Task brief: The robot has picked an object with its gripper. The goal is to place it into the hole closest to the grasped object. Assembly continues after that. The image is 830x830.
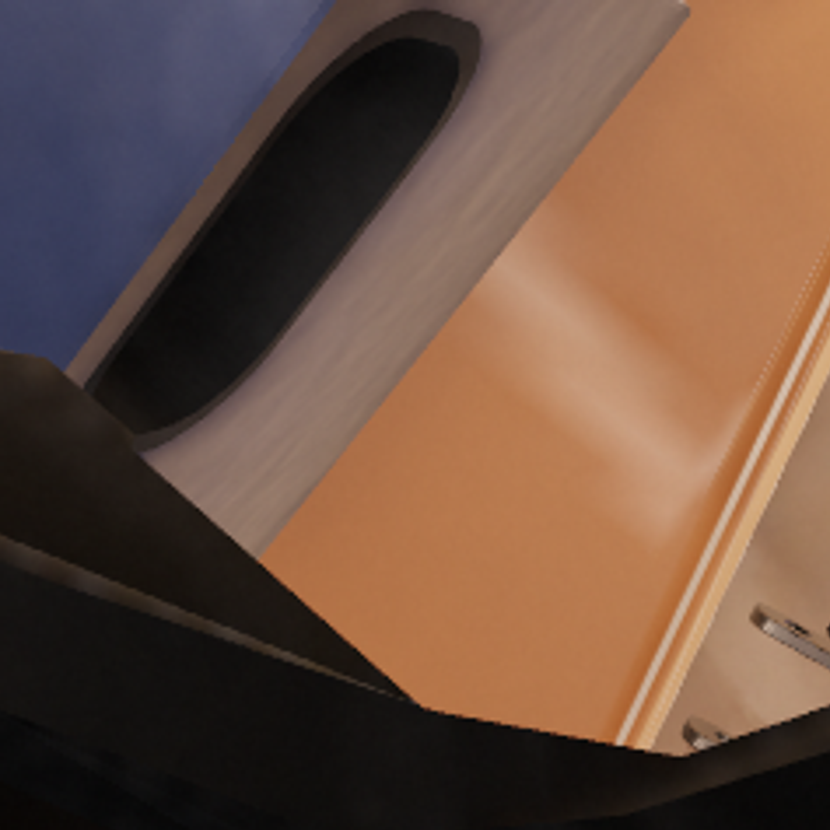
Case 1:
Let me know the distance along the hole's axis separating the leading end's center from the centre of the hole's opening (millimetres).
53.4 mm
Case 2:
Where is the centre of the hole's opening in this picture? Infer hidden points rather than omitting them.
(279, 245)
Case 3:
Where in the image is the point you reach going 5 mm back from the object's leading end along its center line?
(764, 694)
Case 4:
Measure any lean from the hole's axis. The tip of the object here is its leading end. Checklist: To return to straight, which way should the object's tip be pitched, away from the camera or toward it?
The tip should be pitched 6° away from the camera.
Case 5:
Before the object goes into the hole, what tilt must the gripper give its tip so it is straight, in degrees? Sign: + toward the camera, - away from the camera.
-6°
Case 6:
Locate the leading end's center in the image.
(718, 668)
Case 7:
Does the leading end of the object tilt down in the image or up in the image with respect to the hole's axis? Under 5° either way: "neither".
down
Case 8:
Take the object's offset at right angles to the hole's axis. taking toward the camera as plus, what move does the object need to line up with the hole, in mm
+7.3 mm
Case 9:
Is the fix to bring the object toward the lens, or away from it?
Toward the lens, 7.3 mm.
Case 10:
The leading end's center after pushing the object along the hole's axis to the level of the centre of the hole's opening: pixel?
(277, 284)
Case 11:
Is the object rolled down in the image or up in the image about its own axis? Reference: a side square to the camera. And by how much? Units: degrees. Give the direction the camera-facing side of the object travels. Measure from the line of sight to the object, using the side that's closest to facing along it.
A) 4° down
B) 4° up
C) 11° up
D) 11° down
D
